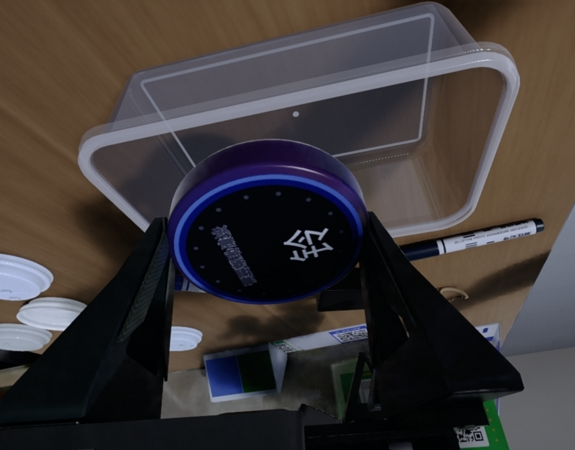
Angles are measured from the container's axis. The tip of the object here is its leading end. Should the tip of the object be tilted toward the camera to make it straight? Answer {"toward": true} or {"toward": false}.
{"toward": true}

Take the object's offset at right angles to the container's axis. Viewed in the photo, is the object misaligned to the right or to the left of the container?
Left

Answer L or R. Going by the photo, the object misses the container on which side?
L

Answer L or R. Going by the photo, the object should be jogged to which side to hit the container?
R

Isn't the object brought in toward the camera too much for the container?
Yes

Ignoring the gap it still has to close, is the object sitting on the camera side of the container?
Yes
